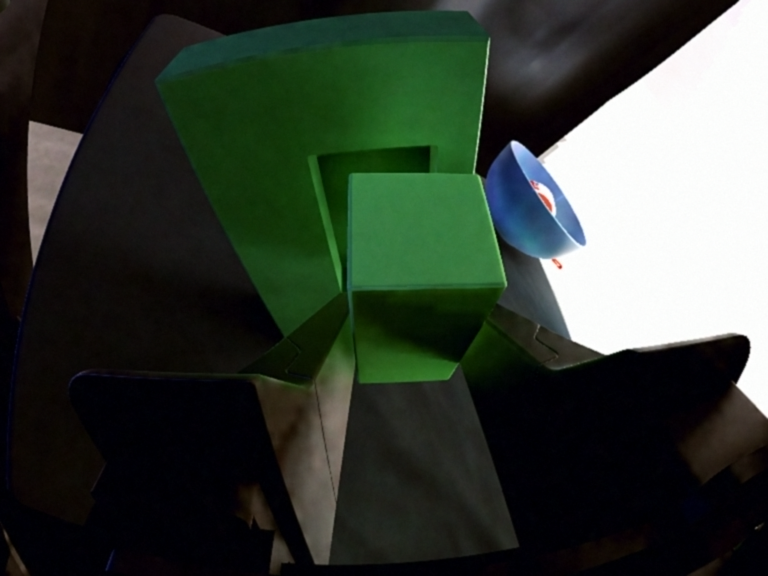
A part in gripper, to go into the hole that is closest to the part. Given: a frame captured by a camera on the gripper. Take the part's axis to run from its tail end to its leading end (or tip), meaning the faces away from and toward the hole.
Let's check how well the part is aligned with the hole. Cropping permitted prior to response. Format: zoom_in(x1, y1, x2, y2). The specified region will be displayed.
zoom_in(140, 50, 600, 510)
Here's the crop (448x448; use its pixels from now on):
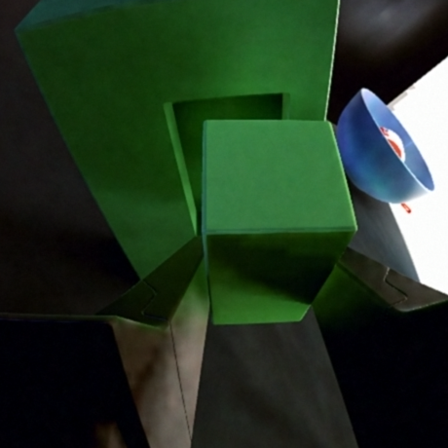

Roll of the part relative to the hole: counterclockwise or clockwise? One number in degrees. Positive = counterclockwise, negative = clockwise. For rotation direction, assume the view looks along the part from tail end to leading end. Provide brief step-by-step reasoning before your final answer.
Across its leading end, its midline runs from (207, 196) to (307, 195)
Matched to the hole, that would run from (207, 199) to (308, 192)
So it's rolled about 5° clockwise
So: -5

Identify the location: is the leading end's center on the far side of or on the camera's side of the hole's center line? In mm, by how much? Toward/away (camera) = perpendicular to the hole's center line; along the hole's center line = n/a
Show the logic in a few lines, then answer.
Leading end at (258, 195), hole at (233, 178)
Gap along the axis ≈ 15.7 mm
Pushed straight in, it lands at (253, 156)
Its miss has a component of 19.7 px towards the camera
Scale that way ≈ 2.17 px/mm
Offset = 19.7 / 2.17 = 9.1 mm
So: camera's side, 9.1 mm

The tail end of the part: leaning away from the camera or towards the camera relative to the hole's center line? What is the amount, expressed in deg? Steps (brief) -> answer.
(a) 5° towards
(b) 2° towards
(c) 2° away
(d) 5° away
Leading end at (258, 195)
20 mm back along its center line: (263, 260)
If it were straight, that would be at (265, 257)
The difference has a component of 3.2 px away from the camera
At about 1.96 px/mm, that's 3.2 / 1.96 = 1.6 mm
Its tail end leans asin(1.6 / 20) = 5° that way, so its leading end points towards the camera
So: d

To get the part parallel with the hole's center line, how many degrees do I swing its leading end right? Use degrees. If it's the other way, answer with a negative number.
-1

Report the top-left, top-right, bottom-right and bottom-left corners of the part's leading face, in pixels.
(203, 118), (331, 119), (291, 243), (210, 245)

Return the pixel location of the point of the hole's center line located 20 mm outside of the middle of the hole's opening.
(237, 228)

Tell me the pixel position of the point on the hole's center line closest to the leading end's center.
(236, 216)
